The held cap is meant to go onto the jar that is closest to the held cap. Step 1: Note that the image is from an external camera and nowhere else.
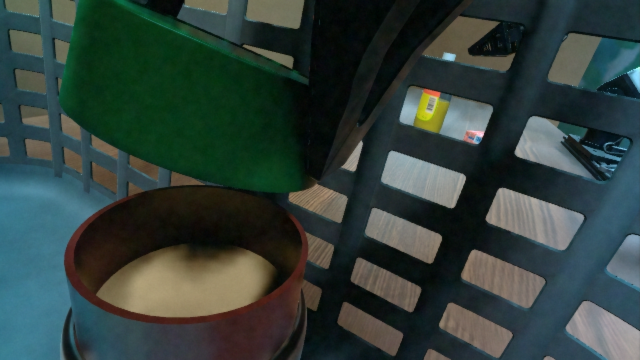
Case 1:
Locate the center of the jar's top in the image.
[200, 234]

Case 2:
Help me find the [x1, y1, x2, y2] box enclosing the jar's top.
[62, 184, 308, 324]

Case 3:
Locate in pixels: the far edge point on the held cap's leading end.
[208, 105]

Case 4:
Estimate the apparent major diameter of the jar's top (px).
246

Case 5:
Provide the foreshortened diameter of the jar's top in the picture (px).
138

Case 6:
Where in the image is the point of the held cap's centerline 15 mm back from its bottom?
[225, 80]

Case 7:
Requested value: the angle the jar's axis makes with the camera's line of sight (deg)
55

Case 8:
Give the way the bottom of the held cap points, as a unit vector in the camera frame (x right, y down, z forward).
[-0.40, 0.87, 0.29]

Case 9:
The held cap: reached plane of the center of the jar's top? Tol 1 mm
No

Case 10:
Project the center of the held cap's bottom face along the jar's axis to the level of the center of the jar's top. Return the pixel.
[205, 206]

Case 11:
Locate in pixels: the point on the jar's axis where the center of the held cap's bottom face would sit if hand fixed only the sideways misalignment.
[203, 152]

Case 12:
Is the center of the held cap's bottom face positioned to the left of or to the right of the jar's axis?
Right

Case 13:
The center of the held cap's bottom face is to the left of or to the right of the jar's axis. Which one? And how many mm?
1.2 mm right

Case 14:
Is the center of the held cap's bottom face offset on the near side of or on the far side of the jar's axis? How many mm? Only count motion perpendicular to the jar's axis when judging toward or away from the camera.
14.9 mm to the far side

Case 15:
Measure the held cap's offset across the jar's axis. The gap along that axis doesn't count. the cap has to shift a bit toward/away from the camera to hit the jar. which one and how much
toward, 14.9 mm

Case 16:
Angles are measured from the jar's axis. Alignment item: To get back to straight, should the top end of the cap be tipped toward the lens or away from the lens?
The top end should be tipped 2° toward the lens.

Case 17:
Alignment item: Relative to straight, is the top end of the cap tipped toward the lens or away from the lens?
The top end is tipped 2° away from the lens.

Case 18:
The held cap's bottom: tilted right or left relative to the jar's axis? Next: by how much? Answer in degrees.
15 degrees left

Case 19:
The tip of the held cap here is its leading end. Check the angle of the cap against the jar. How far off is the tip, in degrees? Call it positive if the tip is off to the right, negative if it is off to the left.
-15°
